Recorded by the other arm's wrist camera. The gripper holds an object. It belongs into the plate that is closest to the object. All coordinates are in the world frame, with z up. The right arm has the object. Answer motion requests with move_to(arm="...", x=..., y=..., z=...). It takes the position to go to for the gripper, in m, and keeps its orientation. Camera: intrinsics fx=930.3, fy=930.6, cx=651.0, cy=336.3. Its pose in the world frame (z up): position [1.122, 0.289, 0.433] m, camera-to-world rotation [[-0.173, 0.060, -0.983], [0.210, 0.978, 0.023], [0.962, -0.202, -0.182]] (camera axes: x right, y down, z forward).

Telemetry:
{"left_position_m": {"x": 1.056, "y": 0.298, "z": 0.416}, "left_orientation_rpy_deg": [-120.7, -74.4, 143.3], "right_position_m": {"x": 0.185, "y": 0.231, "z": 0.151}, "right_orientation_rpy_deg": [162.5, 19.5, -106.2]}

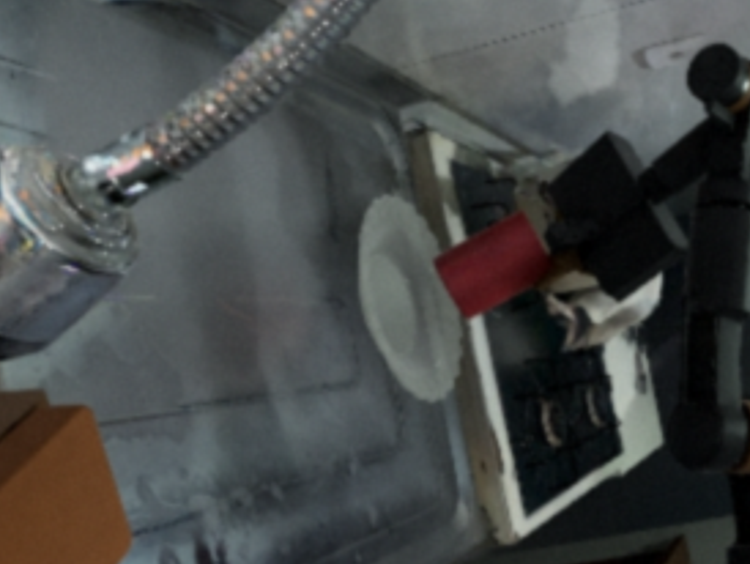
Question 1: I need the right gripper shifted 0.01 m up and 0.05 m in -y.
move_to(arm="right", x=0.185, y=0.181, z=0.161)
